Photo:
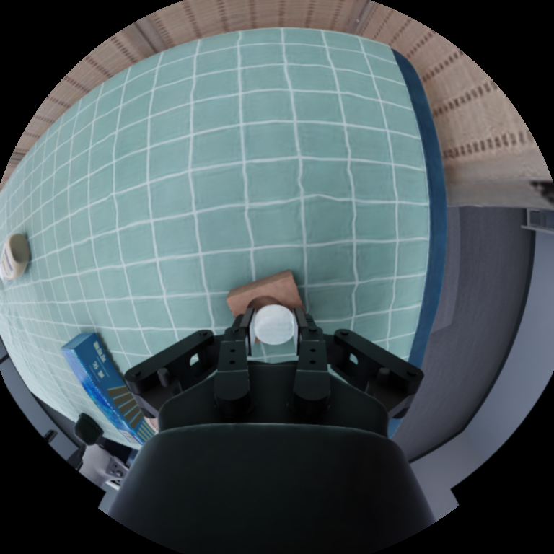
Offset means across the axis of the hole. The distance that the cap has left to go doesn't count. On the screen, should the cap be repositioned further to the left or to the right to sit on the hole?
It should be repositioned further to the left.
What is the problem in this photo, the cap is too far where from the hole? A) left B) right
B
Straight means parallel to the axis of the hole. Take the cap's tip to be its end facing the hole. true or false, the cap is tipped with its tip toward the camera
true
